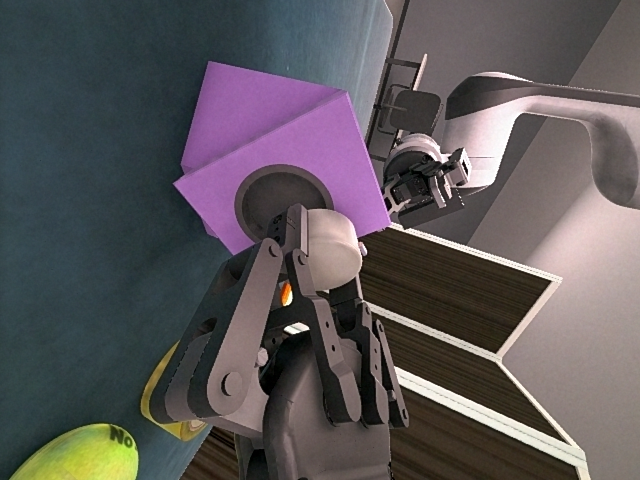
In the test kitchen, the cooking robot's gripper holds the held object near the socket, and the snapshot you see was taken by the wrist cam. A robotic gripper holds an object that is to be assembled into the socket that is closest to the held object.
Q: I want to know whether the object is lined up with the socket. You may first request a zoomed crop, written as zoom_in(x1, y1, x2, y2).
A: zoom_in(180, 90, 440, 350)
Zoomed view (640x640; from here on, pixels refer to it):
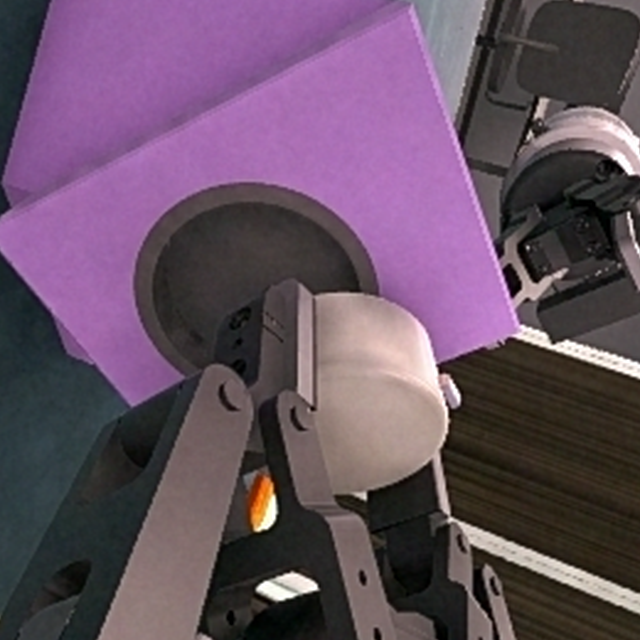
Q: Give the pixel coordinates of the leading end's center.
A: (336, 365)
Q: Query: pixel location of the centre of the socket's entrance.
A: (258, 304)
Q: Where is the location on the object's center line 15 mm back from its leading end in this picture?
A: (340, 405)
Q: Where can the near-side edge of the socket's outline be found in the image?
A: (263, 202)
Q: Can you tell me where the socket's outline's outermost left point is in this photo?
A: (152, 293)
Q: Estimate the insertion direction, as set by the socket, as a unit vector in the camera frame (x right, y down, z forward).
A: [-0.02, -0.56, 0.83]
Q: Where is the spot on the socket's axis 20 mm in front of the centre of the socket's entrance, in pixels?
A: (249, 341)
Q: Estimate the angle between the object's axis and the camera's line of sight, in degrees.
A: 47
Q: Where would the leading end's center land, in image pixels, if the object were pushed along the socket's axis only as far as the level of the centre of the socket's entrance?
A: (336, 350)
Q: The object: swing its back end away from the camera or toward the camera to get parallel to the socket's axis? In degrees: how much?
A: 13° toward
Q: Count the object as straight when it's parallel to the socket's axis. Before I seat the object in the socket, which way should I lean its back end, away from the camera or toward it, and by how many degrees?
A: Toward the camera, by 13 degrees.
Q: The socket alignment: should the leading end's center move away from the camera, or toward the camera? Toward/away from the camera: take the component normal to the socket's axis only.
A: Toward
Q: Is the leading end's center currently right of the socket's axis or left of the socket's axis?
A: Right
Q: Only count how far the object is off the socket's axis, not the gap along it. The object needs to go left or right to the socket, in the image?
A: Left
